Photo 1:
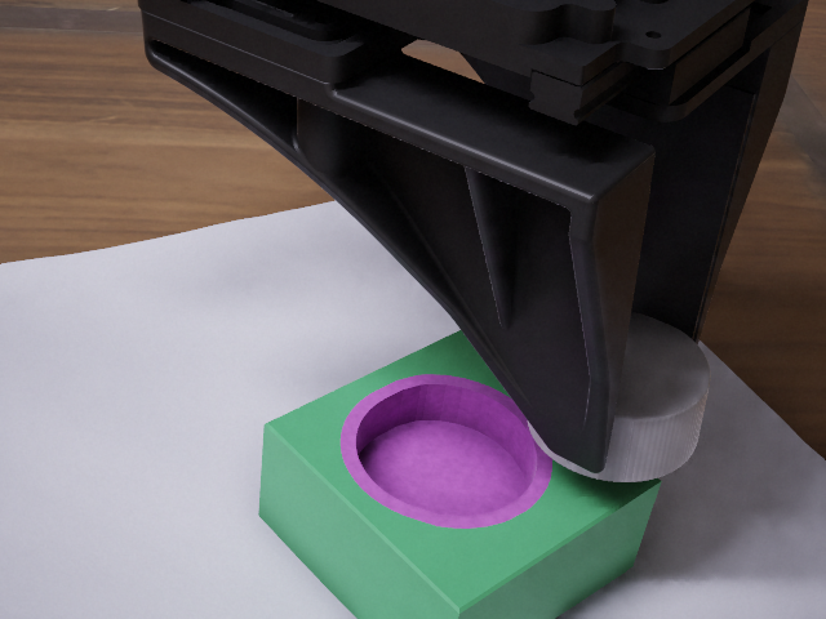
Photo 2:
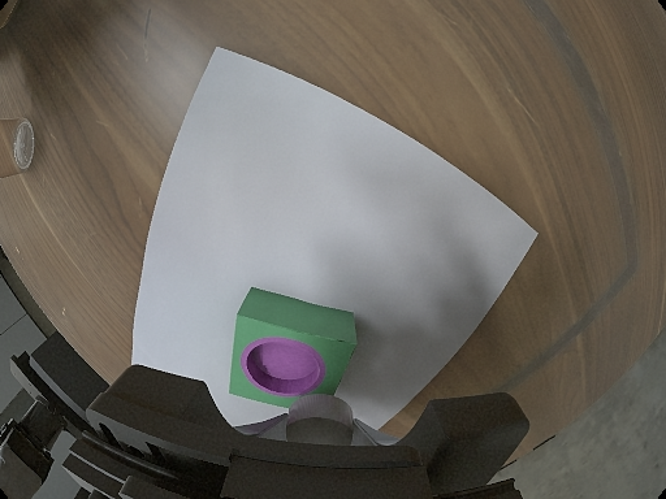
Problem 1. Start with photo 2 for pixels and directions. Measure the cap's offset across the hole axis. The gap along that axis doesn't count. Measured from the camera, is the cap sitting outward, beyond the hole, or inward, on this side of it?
Outward
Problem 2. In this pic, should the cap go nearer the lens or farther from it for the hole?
Nearer
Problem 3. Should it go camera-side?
Yes.
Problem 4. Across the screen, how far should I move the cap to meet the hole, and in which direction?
24.5 mm to the left
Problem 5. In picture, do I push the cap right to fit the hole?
No
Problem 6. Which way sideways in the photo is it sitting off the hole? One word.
right
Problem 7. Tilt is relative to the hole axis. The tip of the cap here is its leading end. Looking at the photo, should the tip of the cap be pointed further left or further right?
It should be pointed further left.
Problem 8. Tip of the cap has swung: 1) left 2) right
2
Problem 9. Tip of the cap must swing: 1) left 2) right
1
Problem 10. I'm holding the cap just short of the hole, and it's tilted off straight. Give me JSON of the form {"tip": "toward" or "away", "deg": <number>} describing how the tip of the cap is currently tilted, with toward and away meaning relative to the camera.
{"tip": "away", "deg": 5}
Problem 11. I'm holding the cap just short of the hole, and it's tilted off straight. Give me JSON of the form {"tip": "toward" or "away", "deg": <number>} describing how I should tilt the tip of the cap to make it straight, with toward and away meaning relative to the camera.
{"tip": "toward", "deg": 5}
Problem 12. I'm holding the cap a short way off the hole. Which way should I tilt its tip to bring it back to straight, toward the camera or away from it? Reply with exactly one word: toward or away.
toward
